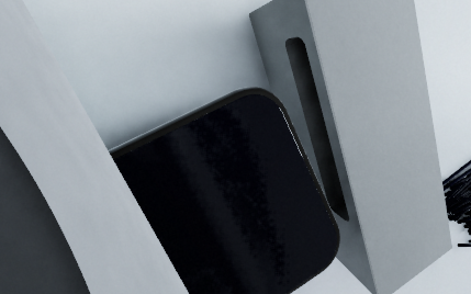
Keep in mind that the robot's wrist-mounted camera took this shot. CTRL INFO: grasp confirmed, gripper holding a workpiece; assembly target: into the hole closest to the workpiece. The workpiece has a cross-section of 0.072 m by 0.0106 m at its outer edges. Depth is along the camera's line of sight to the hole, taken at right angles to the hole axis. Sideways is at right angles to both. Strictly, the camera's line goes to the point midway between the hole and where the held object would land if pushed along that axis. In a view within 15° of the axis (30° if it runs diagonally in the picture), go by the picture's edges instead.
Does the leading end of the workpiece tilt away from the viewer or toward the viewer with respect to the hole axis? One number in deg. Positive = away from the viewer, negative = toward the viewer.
-6.4
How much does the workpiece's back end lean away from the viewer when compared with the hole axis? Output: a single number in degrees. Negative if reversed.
6.4
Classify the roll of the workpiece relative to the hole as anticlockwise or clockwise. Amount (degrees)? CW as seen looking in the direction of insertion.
anticlockwise, 7.1 degrees
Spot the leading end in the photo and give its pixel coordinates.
[308, 164]
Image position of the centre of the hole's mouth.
[318, 134]
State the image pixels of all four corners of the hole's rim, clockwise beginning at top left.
[283, 39], [302, 35], [351, 225], [329, 208]
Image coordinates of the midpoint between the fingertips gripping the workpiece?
[123, 266]
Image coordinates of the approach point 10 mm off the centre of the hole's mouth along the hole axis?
[296, 144]
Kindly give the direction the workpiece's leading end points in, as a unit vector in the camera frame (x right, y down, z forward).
[0.88, -0.44, 0.20]
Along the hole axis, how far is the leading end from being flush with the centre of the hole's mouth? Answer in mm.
9.3 mm
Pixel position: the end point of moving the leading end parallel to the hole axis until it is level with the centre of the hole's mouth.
[329, 154]
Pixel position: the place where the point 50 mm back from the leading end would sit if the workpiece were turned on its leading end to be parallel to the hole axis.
[174, 232]
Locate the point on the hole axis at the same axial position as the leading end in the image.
[297, 144]
